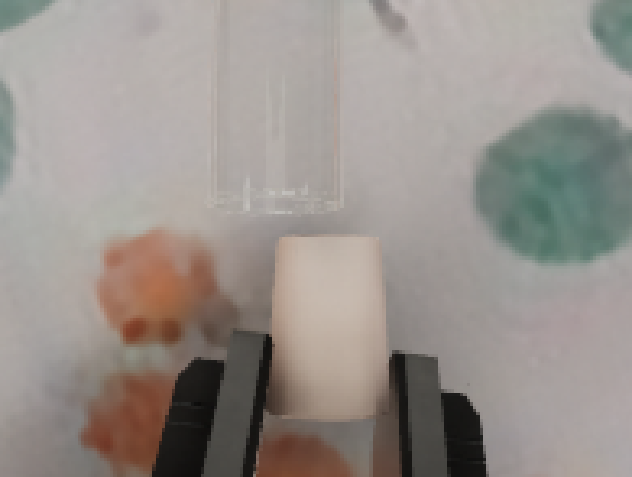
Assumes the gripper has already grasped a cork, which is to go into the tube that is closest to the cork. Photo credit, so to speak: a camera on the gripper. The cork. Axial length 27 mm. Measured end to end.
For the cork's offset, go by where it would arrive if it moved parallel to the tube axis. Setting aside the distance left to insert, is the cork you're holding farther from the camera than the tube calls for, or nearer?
Farther
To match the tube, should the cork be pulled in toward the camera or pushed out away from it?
Pulled in
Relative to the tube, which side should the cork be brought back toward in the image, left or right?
Left
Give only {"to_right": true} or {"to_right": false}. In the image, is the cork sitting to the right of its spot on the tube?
{"to_right": true}
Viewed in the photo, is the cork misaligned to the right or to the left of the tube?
Right
